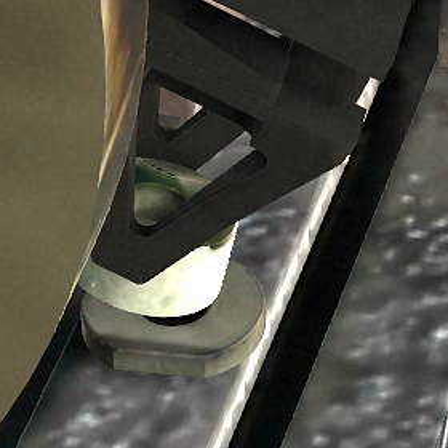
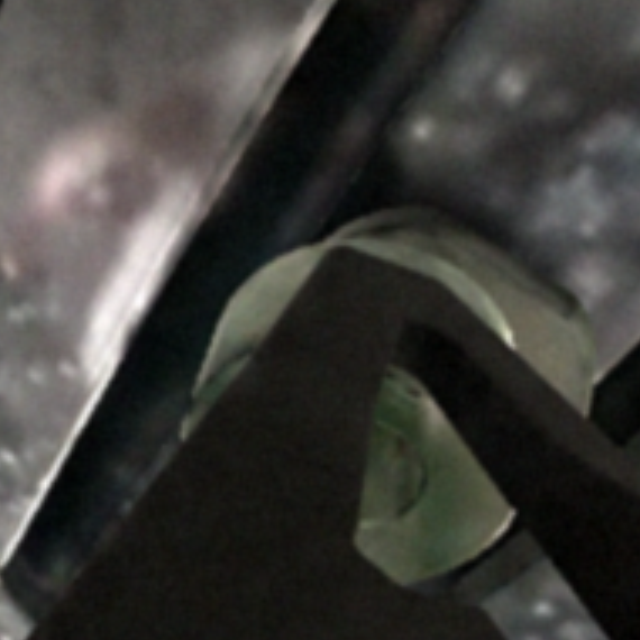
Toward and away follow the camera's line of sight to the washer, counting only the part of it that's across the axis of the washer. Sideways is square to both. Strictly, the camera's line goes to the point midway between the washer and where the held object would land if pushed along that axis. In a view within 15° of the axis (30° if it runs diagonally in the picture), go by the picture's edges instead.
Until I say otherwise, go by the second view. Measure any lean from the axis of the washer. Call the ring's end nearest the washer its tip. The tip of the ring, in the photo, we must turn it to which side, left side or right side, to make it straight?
right
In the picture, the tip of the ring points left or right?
left
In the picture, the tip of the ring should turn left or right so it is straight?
right
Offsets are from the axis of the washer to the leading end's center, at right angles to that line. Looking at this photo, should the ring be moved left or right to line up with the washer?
It should be moved right.
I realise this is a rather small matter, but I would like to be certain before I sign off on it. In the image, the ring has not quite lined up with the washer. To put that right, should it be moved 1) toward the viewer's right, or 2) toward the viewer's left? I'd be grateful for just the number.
1
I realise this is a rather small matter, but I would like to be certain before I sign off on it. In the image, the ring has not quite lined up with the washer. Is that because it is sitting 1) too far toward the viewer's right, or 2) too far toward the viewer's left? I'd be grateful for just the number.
2
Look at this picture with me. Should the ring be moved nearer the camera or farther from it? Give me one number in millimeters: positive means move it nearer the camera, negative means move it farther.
-2 mm
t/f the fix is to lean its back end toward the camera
false
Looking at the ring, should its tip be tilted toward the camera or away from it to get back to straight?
toward
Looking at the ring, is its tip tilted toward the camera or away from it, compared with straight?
away
